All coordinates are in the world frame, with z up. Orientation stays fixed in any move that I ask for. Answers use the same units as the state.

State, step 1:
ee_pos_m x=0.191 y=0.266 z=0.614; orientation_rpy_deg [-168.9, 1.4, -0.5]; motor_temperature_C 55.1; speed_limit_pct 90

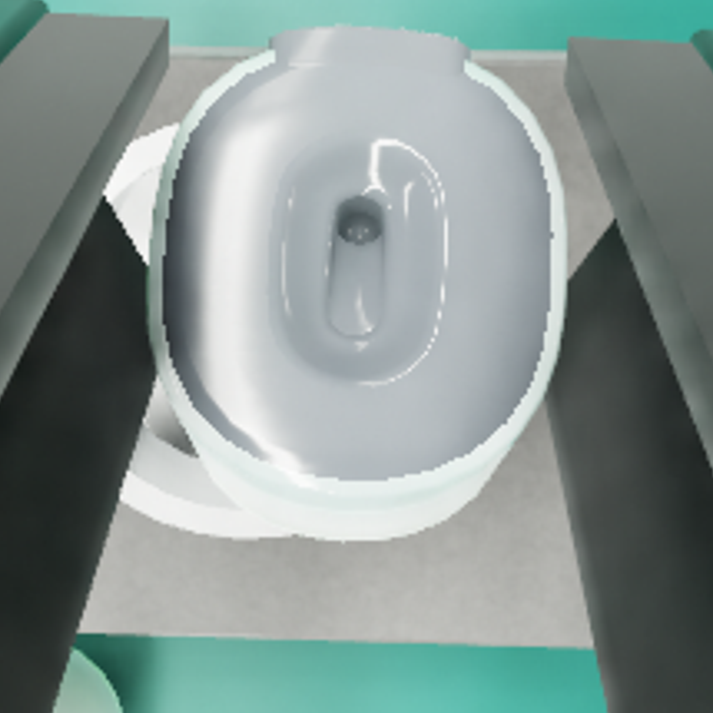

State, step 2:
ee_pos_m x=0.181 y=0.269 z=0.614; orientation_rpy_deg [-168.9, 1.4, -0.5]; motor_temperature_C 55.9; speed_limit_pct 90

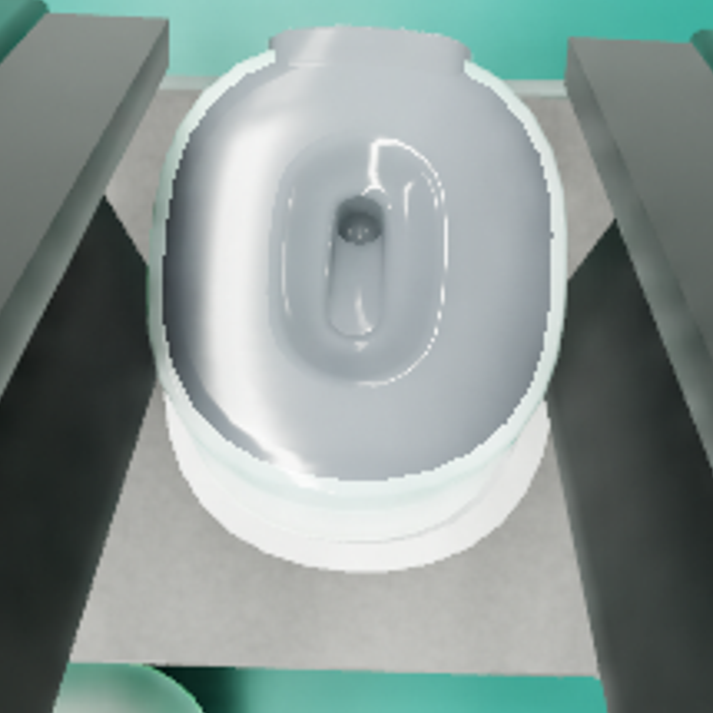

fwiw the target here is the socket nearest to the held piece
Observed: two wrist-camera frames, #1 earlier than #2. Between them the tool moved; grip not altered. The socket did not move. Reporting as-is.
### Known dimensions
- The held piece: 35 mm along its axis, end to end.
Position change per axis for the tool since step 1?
x=-0.010 y=0.003 z=0.000
